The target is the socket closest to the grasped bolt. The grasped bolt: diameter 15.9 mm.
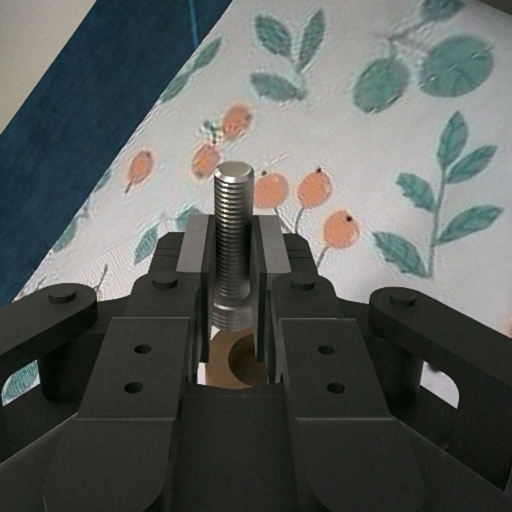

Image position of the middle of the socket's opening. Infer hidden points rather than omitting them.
(260, 359)

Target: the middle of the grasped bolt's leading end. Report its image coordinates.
(232, 313)

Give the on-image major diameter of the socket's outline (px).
65 px

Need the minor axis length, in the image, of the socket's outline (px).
54 px

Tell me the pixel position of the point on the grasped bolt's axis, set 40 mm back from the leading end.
(233, 201)

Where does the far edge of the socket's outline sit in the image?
(261, 333)

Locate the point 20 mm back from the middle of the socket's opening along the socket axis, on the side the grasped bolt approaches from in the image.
(263, 321)

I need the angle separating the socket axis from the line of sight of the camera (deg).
34 degrees

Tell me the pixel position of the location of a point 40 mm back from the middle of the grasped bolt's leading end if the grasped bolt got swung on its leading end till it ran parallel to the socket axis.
(235, 212)

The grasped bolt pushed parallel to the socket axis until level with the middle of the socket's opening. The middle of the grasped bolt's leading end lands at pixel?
(230, 359)

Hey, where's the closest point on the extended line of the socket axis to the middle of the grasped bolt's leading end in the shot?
(264, 313)

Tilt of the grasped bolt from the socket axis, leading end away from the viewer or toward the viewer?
Toward

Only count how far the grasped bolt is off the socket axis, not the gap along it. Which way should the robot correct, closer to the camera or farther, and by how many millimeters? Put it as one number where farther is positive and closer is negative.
+1 mm

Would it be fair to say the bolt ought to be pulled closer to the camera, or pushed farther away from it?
pushed

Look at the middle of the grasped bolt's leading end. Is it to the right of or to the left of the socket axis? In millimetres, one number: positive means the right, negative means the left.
-9

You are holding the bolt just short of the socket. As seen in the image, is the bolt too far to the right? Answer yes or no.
No
